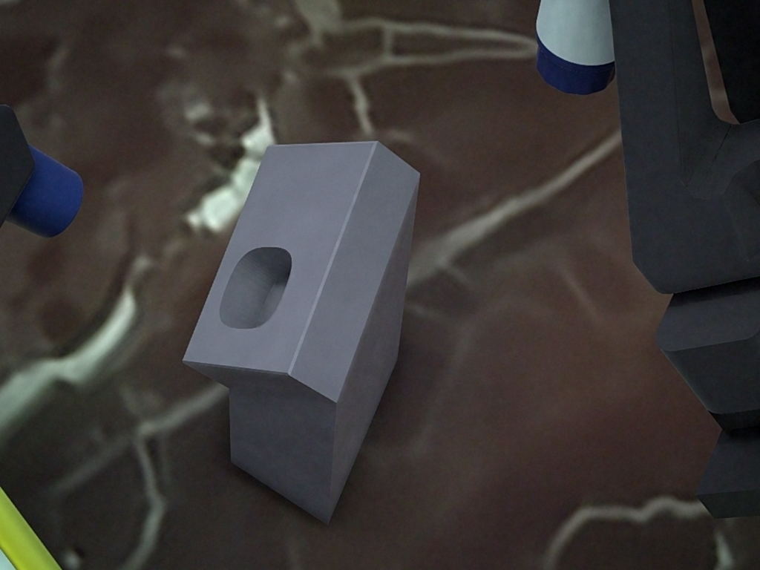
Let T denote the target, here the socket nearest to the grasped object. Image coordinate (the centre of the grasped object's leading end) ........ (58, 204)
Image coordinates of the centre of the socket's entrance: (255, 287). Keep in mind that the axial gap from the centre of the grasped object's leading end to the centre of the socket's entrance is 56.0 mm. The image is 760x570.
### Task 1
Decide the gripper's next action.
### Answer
Swing the grasped object's tail end 3.3° toward the top of the picture and 6.3° further from the camera, pivoting on its leading end. Shift the grasped object 7 mm toward the top of the picture. Then slide it straight in.
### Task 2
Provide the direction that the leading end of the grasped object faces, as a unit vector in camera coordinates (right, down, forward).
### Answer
[0.60, 0.34, 0.73]
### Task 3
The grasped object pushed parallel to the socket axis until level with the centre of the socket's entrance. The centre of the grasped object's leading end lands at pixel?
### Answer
(237, 312)
